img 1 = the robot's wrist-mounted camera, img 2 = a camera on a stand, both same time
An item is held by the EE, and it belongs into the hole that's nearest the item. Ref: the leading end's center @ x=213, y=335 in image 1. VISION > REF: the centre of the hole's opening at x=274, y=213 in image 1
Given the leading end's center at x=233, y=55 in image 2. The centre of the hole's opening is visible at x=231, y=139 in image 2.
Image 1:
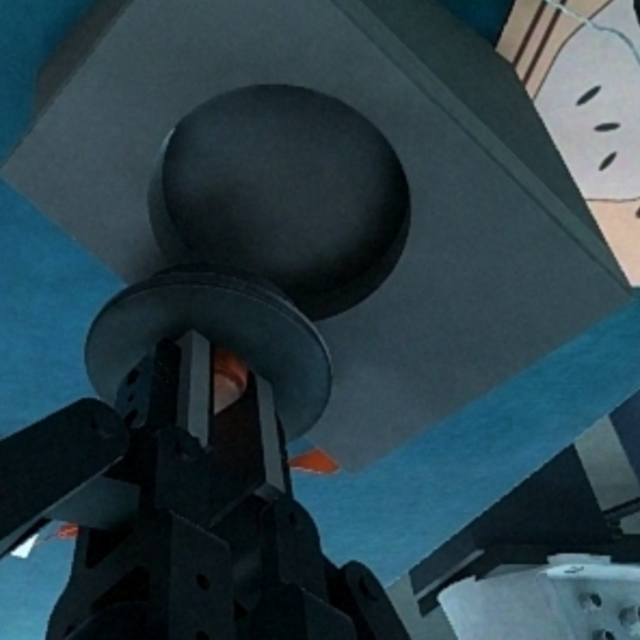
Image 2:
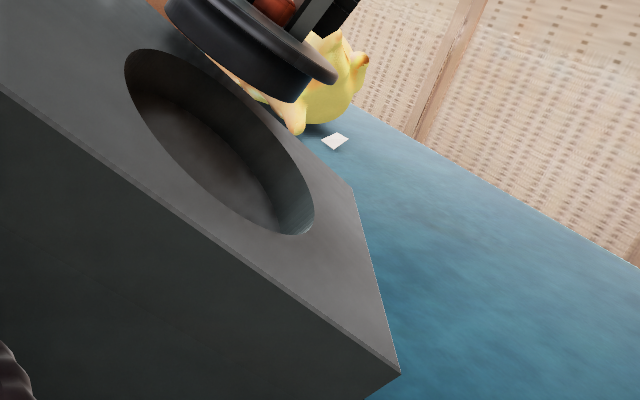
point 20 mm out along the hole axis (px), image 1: x=263, y=250
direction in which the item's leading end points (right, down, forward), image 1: [0.17, -0.59, 0.79]
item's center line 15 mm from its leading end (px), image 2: x=260, y=15
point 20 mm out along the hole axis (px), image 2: x=281, y=89
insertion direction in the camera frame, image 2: [-0.72, 0.62, 0.31]
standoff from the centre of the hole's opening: 9.5 mm
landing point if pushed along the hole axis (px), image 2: x=214, y=76
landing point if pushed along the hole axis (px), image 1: x=220, y=315

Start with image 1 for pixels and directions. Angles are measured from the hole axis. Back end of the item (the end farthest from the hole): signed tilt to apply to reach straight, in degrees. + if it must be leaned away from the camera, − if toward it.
-8°

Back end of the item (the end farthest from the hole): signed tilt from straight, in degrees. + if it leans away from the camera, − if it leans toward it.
8°

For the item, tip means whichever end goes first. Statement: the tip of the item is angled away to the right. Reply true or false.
false

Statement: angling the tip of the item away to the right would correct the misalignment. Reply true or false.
true

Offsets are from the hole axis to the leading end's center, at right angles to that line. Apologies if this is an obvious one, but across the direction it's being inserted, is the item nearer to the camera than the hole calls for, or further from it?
further

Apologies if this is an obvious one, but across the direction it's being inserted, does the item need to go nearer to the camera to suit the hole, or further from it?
nearer

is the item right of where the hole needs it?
no

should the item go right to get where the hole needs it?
yes

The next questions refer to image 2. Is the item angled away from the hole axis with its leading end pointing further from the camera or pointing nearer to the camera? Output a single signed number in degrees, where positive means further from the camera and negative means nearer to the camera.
-3
